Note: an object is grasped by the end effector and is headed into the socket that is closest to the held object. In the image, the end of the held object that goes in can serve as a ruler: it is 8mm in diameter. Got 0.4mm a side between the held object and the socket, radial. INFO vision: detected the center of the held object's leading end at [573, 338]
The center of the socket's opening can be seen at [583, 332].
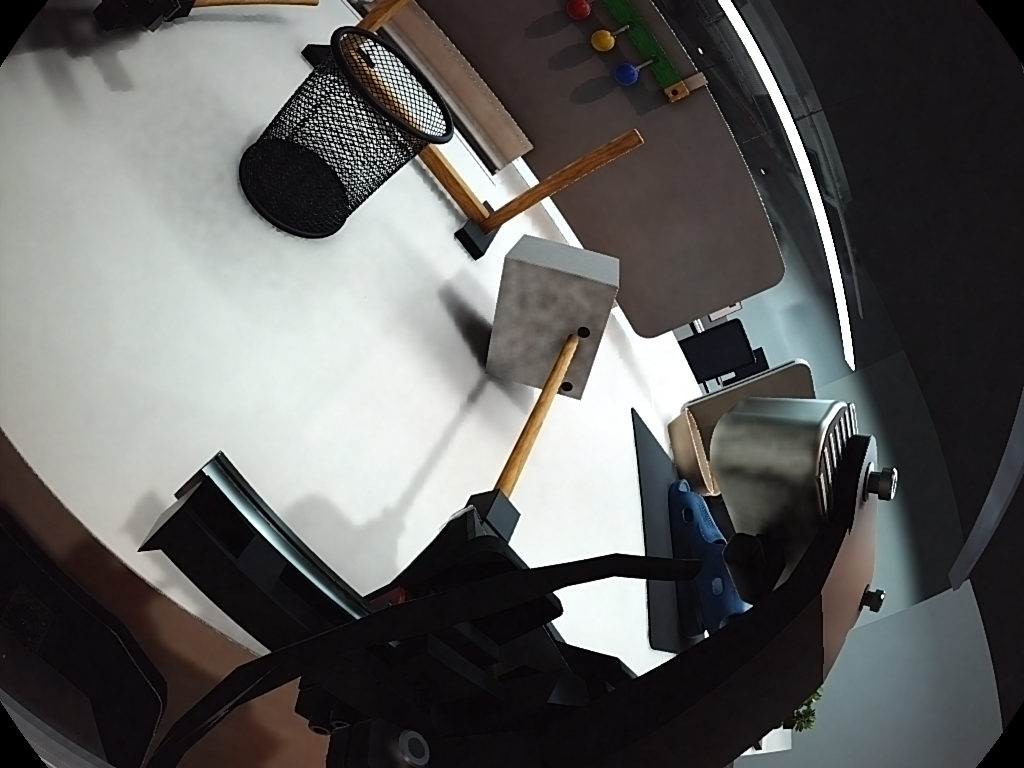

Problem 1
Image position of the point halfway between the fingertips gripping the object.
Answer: [472, 533]
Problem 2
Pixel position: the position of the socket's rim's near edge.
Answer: [584, 326]
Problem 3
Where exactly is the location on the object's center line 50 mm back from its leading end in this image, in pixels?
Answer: [557, 374]
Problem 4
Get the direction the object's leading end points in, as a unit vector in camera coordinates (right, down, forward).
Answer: [0.32, -0.52, 0.79]
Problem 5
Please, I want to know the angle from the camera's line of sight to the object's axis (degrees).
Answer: 28 degrees
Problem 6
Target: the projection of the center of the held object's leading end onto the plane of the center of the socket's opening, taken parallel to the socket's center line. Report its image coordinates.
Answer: [573, 337]
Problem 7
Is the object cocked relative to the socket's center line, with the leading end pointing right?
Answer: yes
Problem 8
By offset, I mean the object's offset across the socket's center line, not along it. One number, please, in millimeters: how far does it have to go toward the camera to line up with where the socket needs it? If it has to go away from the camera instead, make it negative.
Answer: +5.4 mm
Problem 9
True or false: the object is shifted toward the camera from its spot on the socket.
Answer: False
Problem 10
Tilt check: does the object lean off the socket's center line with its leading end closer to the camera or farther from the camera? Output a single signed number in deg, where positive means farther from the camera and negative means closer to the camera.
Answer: +1
